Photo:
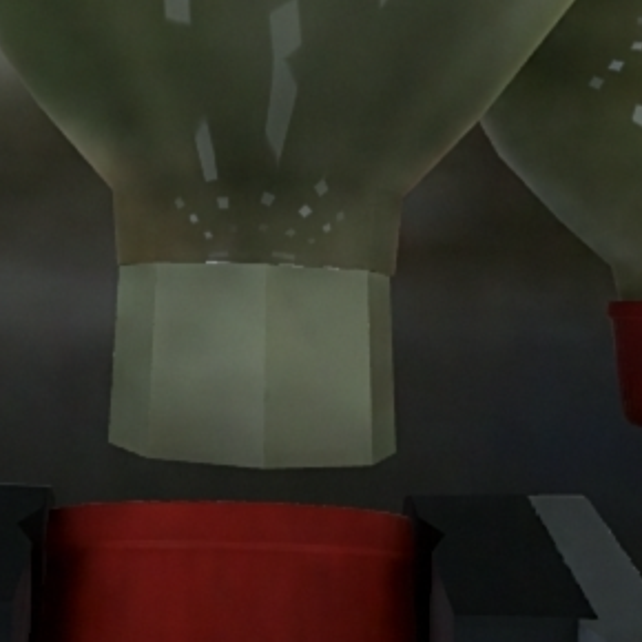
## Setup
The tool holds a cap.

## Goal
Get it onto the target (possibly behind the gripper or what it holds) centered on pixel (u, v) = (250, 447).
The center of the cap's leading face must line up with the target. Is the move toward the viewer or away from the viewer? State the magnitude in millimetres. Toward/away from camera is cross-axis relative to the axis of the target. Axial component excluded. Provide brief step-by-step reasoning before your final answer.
Leading end at (228, 517), target at (250, 447)
Gap along the axis ≈ 5.0 mm
Pushed straight on, it lands at (229, 450)
Its miss has a component of 3.4 px toward the viewer
Scale that way ≈ 1.39 px/mm
Offset = 3.4 / 1.39 = 2.4 mm
=> Away, 2.4 mm
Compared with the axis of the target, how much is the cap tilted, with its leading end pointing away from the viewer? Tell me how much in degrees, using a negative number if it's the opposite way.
13
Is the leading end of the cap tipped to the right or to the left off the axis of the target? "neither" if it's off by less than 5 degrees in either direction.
neither
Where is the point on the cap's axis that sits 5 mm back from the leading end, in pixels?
(227, 589)
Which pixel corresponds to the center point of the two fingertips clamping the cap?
(226, 561)
